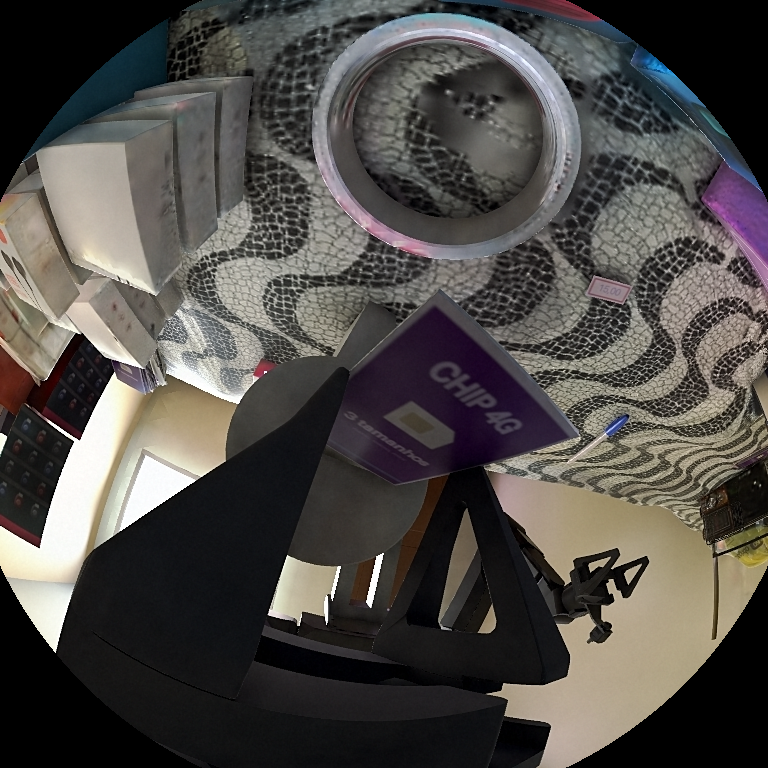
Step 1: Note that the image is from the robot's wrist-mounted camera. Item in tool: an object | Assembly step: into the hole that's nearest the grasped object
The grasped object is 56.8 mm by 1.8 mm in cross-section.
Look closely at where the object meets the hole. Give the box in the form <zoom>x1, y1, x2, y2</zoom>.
<zoom>160, 290, 520, 650</zoom>
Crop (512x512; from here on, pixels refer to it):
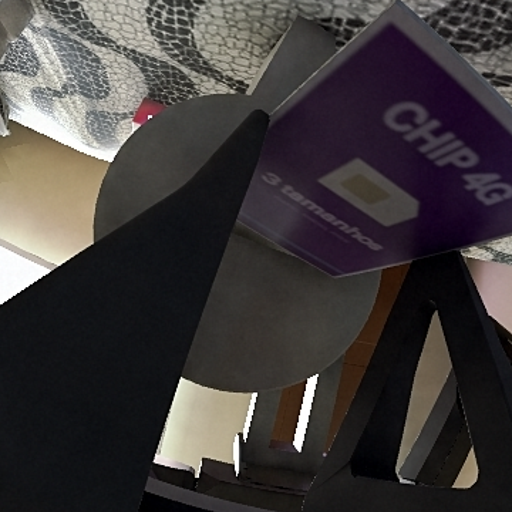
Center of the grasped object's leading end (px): (267, 236)
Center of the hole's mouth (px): (255, 234)
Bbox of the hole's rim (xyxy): [170, 195, 331, 267]
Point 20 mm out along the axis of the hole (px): (278, 223)
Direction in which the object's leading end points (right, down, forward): [-0.54, 0.38, 0.75]
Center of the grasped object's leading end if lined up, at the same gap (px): (263, 230)
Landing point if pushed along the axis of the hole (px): (258, 240)
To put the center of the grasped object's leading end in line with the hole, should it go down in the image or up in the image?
Up
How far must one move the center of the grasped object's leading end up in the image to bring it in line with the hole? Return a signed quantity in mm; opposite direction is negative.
2.2
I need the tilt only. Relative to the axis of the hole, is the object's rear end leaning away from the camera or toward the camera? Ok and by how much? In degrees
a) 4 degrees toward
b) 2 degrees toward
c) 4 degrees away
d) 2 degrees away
c
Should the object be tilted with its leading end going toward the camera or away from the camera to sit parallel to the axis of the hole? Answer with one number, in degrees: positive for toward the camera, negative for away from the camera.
-4
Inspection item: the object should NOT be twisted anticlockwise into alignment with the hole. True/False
False
